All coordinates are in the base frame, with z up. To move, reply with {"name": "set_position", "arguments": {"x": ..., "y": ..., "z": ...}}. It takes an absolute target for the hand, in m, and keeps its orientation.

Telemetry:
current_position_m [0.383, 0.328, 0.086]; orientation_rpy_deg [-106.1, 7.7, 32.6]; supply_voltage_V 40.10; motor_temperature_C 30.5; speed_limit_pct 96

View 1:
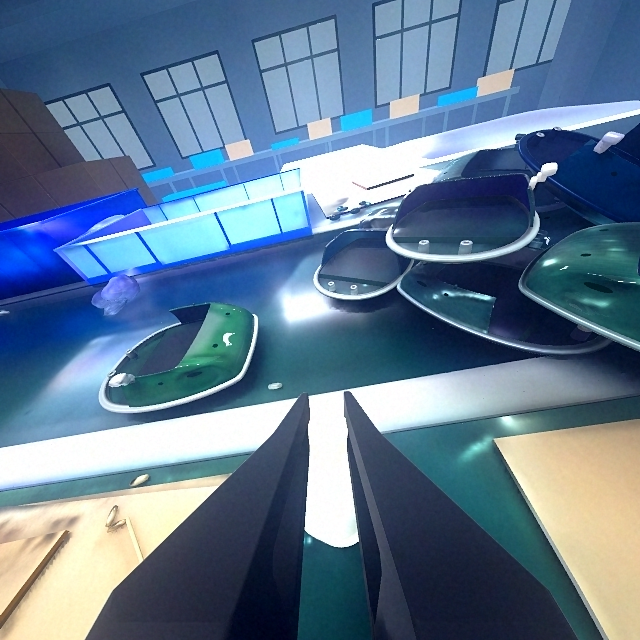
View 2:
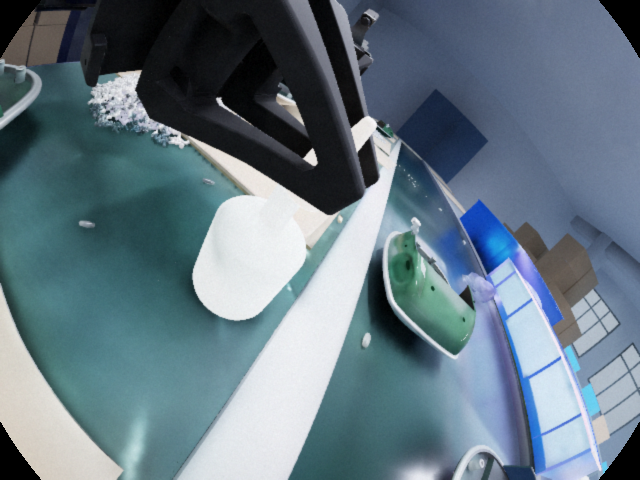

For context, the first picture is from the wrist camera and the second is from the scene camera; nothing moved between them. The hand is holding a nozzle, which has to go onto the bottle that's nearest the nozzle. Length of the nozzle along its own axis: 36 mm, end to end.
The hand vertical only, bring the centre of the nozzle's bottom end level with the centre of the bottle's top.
{"name": "set_position", "arguments": {"x": 0.383, "y": 0.328, "z": 0.082}}

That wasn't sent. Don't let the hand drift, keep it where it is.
{"name": "set_position", "arguments": {"x": 0.383, "y": 0.328, "z": 0.086}}
